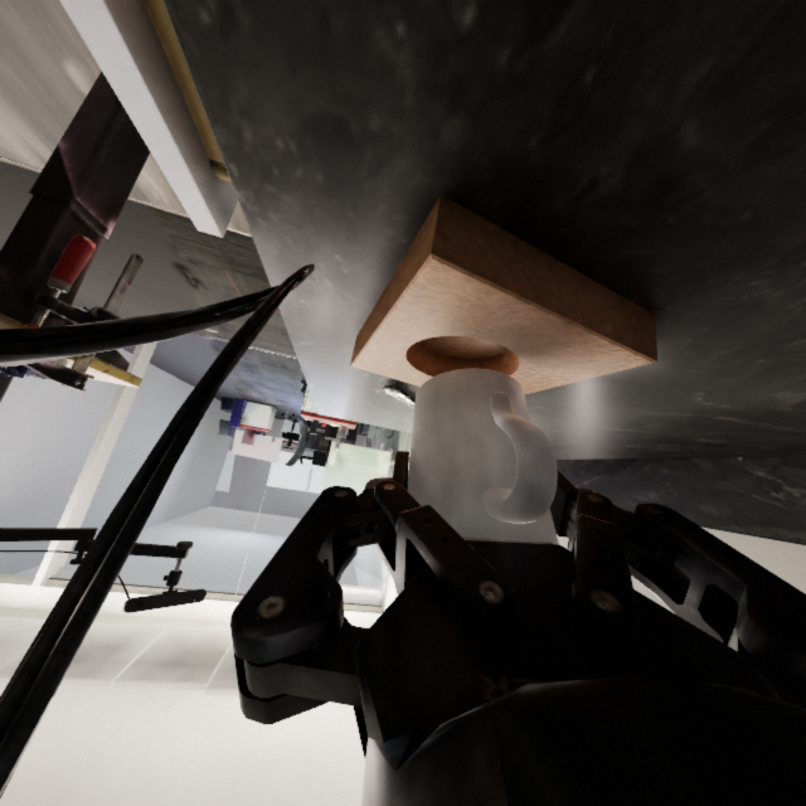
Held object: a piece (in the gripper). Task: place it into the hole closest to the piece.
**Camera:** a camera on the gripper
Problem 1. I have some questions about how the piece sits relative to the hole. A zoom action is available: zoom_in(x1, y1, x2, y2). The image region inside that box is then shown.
zoom_in(350, 290, 650, 590)
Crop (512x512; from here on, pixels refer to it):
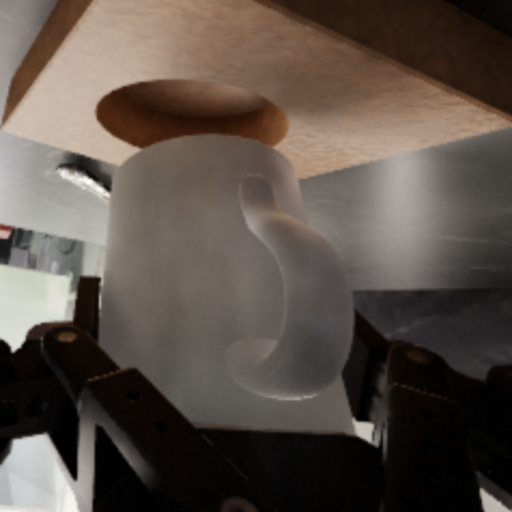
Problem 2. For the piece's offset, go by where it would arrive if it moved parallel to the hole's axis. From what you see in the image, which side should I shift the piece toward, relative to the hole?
The left
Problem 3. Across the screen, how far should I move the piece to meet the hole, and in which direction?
7.0 mm to the left
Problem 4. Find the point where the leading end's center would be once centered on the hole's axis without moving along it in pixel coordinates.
(180, 181)
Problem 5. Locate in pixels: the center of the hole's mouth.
(187, 125)
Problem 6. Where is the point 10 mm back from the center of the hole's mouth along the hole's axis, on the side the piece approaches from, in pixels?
(184, 150)
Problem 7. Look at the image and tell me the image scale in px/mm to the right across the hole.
2.7
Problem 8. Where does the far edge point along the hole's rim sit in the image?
(185, 157)
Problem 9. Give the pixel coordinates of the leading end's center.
(200, 183)
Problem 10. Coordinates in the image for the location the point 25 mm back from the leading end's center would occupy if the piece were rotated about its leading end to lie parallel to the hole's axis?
(192, 251)
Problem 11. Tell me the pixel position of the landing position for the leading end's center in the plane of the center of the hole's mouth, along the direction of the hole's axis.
(206, 127)
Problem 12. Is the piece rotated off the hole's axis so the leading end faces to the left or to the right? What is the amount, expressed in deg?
8.0° left
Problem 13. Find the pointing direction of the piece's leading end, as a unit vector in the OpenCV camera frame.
[0.06, -0.87, 0.48]
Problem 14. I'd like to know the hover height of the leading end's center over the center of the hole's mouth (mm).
22.1
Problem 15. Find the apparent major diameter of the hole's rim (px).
194
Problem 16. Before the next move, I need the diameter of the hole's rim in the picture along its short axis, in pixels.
78
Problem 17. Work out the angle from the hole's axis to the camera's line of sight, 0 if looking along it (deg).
66.6
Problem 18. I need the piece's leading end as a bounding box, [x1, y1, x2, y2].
[113, 131, 294, 221]
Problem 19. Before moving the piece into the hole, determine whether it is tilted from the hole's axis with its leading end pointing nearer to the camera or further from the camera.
further
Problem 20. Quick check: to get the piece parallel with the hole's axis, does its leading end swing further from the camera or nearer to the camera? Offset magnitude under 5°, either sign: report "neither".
nearer
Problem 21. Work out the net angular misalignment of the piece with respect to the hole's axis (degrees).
15.7
